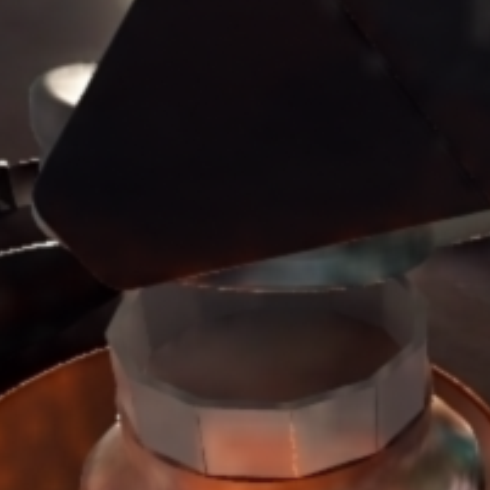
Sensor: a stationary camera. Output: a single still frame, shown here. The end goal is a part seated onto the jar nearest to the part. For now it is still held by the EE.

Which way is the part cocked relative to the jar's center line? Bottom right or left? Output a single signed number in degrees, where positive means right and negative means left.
-9

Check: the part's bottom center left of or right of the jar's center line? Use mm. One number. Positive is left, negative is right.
2.2

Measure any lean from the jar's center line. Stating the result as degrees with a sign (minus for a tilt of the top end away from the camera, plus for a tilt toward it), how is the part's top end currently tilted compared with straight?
-9°

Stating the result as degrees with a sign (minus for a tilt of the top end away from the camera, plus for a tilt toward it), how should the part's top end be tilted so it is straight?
+9°

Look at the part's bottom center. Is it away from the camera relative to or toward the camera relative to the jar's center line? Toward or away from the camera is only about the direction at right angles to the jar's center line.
Away

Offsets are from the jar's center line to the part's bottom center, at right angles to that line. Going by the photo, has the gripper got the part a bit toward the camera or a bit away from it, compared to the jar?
A bit away from the camera, 2.9 mm.

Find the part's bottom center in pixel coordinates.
(241, 220)

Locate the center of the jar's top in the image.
(271, 315)

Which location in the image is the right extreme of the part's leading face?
(431, 235)

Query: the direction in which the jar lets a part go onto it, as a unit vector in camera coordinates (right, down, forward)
[-0.01, 0.79, 0.62]

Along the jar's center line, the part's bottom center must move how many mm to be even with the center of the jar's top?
10.4 mm

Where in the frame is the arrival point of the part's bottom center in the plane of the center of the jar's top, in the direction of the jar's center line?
(250, 303)
